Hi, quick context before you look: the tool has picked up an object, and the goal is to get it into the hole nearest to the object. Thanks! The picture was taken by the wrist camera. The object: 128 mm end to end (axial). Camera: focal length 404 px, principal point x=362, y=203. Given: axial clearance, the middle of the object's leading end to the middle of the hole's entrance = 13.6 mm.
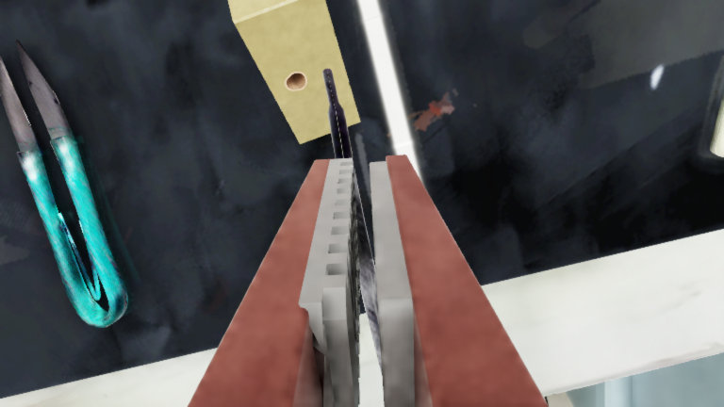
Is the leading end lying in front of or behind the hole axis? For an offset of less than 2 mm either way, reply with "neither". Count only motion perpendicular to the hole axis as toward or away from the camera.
In front

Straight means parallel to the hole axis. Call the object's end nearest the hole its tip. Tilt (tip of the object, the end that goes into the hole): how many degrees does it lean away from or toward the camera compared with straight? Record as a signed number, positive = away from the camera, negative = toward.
-16°

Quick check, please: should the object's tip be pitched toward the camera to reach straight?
No

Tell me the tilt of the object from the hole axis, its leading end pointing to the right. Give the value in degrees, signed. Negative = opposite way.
6

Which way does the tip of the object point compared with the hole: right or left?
Right

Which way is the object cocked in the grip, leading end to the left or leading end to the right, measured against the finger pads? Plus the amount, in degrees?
9° left

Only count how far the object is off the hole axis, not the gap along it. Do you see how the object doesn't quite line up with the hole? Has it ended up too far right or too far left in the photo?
It's ended up too far right.

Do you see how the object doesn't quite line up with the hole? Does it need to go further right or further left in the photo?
It needs to go further left.

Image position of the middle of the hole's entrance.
x=296, y=81

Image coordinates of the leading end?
x=326, y=71

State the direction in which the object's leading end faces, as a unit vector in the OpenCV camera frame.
[-0.22, -0.95, 0.22]

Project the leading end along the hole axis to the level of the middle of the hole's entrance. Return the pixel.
x=312, y=31

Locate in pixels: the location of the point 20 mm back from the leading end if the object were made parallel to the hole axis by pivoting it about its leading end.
x=353, y=140
